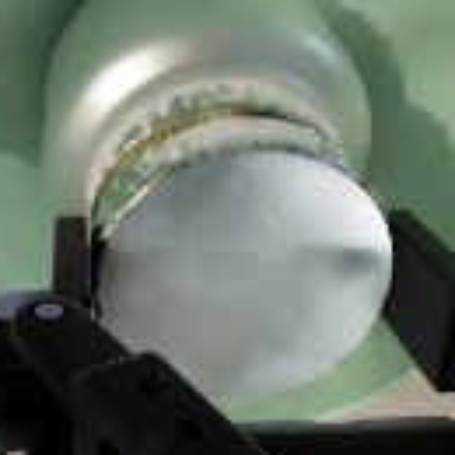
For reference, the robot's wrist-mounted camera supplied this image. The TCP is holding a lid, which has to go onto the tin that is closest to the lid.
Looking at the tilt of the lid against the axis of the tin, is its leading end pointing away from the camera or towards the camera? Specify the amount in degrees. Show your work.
If it were straight, the lid would be seen about 41° from end-on
It's seen about 33° from end-on
Its rear end leans 41 - 33 = 8° towards the camera, so its leading end points away from the camera
Final answer: away, 8 degrees
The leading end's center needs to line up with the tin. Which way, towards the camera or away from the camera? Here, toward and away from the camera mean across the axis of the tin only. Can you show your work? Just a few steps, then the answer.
Leading end at (233, 251), tin at (224, 219)
Gap along the axis ≈ 5.5 mm
Pushed straight on, it lands at (228, 235)
Its miss has a component of 16.8 px away from the camera
Scale that way ≈ 3.45 px/mm
Offset = 16.8 / 3.45 = 4.9 mm
Final answer: towards
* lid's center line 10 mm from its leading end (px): (242, 276)
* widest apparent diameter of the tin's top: 266 px
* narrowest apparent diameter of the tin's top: 206 px
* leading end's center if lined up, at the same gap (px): (228, 235)
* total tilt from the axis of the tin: 9 degrees
